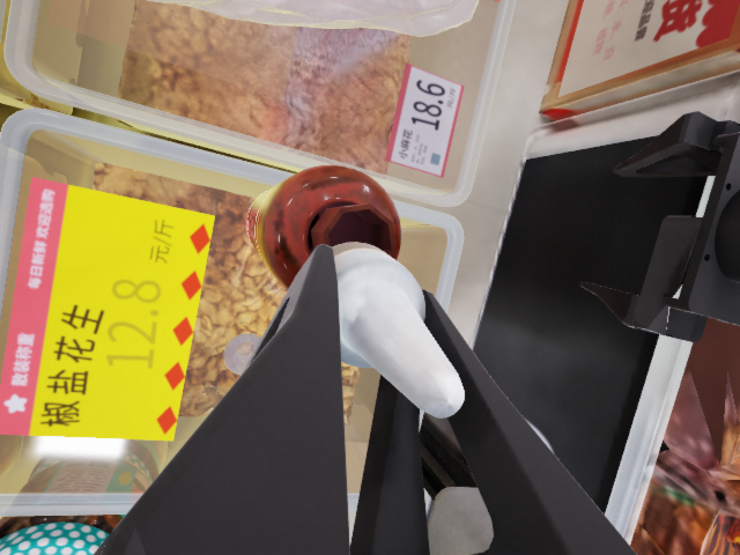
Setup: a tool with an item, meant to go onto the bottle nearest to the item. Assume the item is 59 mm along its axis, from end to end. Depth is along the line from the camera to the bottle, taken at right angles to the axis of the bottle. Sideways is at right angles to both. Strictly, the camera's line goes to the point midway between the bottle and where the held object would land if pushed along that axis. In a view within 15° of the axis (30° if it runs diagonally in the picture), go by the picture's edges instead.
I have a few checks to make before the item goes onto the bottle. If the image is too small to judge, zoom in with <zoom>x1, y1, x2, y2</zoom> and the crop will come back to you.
<zoom>240, 140, 540, 440</zoom>
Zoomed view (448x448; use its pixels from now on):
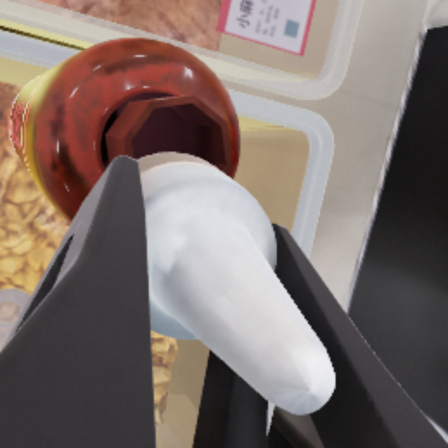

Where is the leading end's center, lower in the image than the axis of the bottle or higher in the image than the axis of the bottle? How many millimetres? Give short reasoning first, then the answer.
Leading end at (166, 225), bottle at (179, 153)
Gap along the axis ≈ 4.9 mm
Pushed straight on, it lands at (159, 220)
Its miss has a component of 70.3 px down in the image
Scale that way ≈ 5.19 px/mm
Offset = 70.3 / 5.19 = 13.5 mm
Answer: Lower, 13.5 mm

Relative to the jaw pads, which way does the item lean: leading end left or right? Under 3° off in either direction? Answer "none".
none

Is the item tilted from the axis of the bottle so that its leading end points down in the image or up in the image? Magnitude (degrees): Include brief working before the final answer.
Leading end at (166, 225)
50 mm back along its center line: (275, 350)
If it were straight, that would be at (291, 303)
The difference has a component of 50.6 px down in the image
At about 8.97 px/mm, that's 50.6 / 8.97 = 5.6 mm
Its tail end leans asin(5.6 / 50) = 6° that way, so its leading end points up in the image
Answer: Up, 6°
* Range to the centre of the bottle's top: 12.0 cm
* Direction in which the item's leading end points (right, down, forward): [-0.28, -0.25, 0.93]
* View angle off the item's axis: 22°
